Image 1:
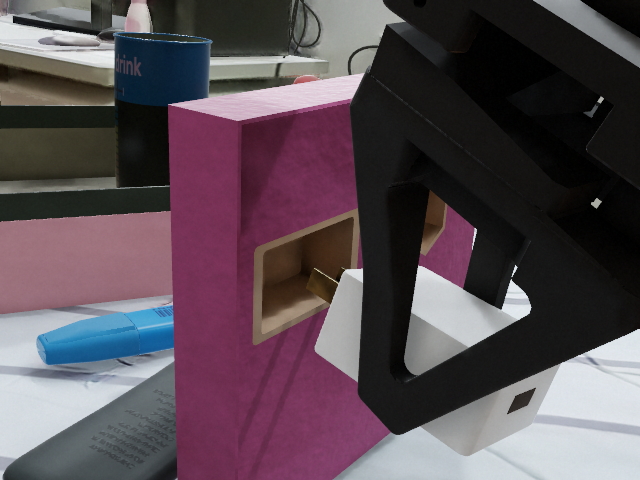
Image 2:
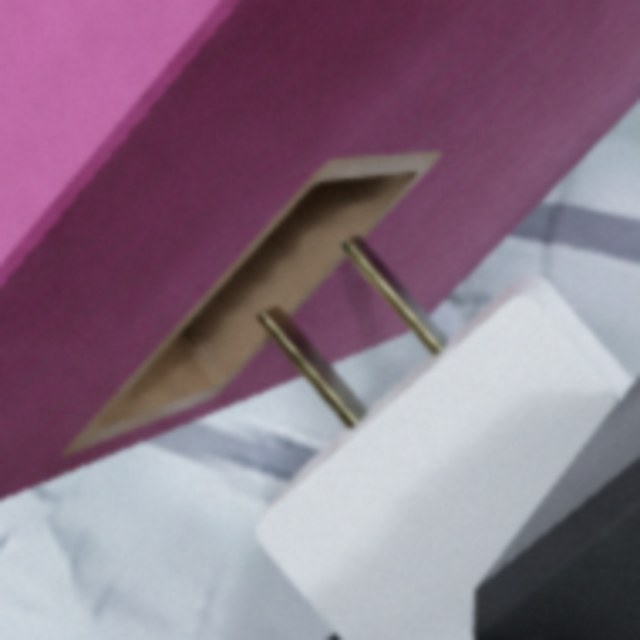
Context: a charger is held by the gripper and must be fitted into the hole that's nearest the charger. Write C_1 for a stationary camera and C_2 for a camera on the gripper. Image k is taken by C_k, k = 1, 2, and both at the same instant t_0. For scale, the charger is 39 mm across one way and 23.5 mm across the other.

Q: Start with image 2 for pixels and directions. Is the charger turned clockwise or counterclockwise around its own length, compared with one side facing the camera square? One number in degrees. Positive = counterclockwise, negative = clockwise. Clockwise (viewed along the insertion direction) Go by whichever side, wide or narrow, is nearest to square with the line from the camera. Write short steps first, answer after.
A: Across its leading end, its midline runs from [261, 315] to [353, 235]
Square to the camera, that would run from [258, 315] to [354, 235]
So it's rolled about 14° counterclockwise
Answer: 14
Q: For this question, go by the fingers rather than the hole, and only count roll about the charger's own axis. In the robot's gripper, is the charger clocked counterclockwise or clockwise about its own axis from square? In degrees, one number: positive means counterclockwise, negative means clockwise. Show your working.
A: Across its leading end, its midline runs from [261, 315] to [353, 235]
Square in the fingers, that would run from [264, 313] to [350, 236]
So it's rolled about 10° clockwise
Answer: -10
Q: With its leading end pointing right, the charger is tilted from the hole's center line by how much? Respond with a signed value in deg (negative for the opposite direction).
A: -1
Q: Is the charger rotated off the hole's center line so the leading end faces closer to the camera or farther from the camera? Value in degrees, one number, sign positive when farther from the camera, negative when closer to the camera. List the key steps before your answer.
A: If it were straight, the charger would be seen about 75° from end-on
It's seen about 85° from end-on
Its tail end leans 85 - 75 = 10° farther from the camera, so its leading end points closer to the camera
Answer: -10
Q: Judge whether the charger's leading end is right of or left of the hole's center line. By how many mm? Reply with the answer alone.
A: Right, 5.2 mm
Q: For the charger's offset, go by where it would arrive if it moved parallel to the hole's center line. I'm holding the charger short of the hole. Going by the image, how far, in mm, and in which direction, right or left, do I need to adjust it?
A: 5.2 mm, left
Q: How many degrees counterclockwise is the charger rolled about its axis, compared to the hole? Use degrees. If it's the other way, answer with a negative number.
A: -15
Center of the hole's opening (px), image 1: [310, 272]
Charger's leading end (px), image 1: [324, 276]
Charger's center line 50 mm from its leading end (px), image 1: [469, 367]
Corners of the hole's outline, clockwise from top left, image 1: [263, 251], [354, 215], [349, 290], [261, 335]
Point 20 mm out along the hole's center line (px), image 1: [368, 294]
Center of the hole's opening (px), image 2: [263, 295]
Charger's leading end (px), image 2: [307, 275]
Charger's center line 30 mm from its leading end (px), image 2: [477, 473]
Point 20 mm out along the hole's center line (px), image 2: [373, 429]
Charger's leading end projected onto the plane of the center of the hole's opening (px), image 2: [299, 265]
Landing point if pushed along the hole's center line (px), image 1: [320, 275]
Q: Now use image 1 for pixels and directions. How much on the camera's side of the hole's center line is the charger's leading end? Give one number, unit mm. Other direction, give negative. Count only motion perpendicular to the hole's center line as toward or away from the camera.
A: -5.2
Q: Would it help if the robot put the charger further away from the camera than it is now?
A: No
